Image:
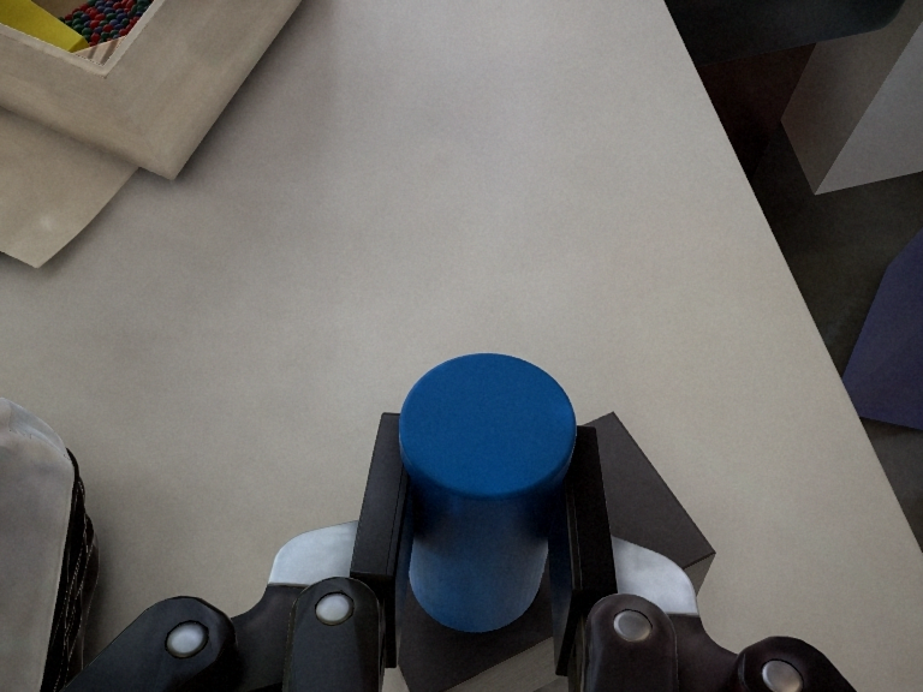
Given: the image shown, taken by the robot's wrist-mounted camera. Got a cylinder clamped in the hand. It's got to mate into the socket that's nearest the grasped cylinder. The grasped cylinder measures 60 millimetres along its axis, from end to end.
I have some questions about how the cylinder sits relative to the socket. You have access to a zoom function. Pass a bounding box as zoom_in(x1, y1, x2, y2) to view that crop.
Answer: zoom_in(270, 302, 660, 692)
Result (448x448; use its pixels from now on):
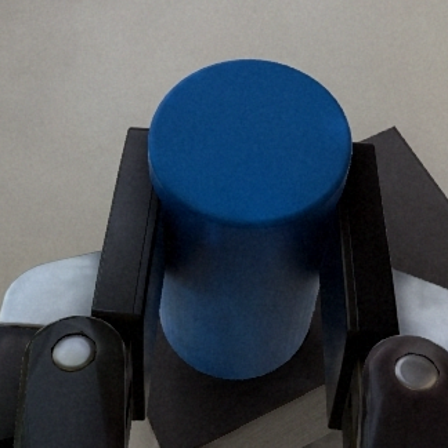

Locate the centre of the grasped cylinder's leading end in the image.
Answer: [235, 306]

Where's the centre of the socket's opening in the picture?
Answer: [239, 306]

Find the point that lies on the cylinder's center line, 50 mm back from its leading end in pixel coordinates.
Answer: [247, 172]

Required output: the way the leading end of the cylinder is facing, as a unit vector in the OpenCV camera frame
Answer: [-0.02, 0.62, 0.78]

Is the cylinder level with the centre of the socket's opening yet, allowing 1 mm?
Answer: No

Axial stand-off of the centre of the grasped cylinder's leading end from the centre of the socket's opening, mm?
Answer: 9.0 mm

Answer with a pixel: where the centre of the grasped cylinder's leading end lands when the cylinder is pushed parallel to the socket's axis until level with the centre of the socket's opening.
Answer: [237, 325]

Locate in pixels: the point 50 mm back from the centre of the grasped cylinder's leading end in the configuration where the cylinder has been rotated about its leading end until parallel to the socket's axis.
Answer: [223, 171]

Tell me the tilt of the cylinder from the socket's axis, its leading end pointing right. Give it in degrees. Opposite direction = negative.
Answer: -4

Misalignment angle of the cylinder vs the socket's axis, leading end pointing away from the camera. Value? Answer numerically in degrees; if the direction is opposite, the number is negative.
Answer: 0

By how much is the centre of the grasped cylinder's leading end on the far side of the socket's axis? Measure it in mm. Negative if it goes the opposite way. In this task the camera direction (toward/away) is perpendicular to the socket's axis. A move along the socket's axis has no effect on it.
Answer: -3.9

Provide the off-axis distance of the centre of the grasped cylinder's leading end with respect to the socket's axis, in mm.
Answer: 4.0 mm
